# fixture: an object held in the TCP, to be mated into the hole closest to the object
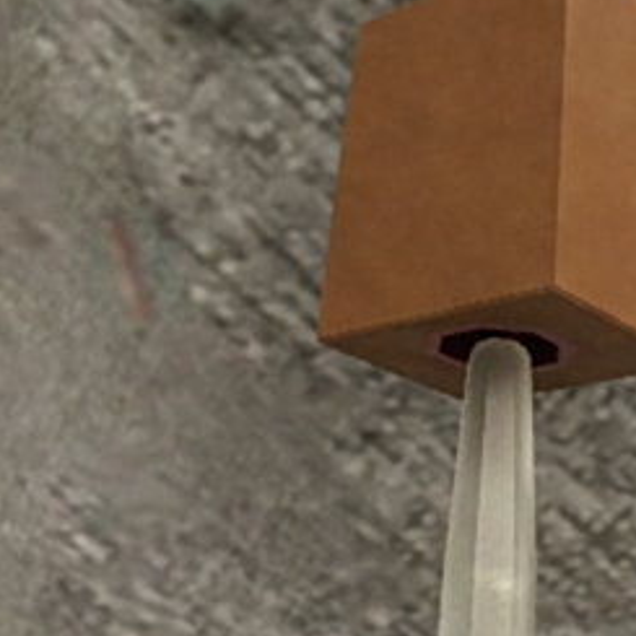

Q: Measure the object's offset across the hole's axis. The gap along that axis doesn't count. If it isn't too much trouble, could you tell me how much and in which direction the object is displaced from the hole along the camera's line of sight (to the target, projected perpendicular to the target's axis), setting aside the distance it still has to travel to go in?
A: 4.9 mm toward the camera
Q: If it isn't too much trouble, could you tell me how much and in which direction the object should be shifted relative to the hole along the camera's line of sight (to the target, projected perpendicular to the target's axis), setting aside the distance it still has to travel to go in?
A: 4.9 mm away from the camera
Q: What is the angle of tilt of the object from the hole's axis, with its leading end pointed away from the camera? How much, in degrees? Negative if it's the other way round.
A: 10
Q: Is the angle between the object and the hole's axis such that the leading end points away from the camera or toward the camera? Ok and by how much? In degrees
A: Away, 10 deg
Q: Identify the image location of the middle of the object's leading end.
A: [499, 350]
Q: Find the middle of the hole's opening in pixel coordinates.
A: [500, 350]
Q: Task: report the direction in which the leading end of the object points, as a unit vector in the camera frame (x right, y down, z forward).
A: [0.04, -0.78, 0.62]
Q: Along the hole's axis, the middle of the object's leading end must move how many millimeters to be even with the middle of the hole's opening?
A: 1.7 mm
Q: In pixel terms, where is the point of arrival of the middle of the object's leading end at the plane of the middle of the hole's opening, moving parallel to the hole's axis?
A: [500, 337]
